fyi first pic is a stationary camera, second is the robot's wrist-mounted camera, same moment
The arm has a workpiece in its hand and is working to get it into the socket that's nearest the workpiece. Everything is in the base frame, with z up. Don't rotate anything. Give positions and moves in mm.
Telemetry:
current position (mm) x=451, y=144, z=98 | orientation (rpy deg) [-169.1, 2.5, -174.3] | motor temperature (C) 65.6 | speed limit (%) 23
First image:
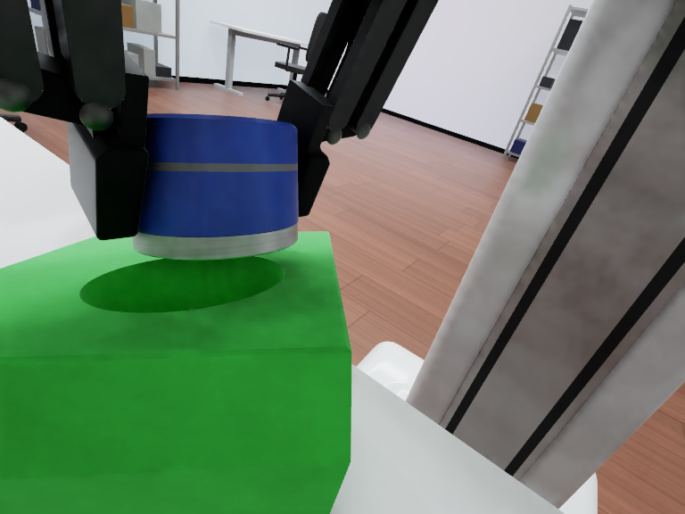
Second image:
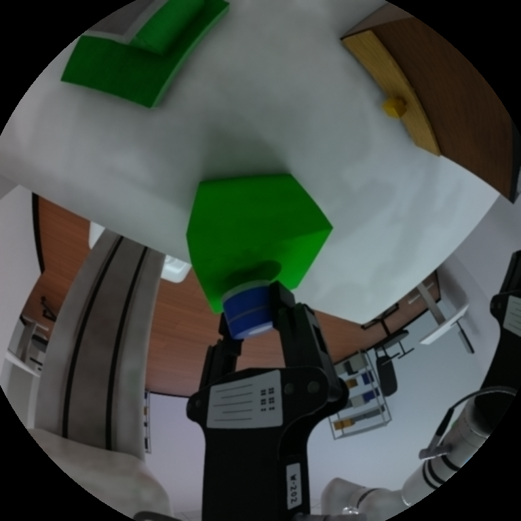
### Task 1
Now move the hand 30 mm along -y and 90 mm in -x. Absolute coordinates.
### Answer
x=361, y=114, z=98
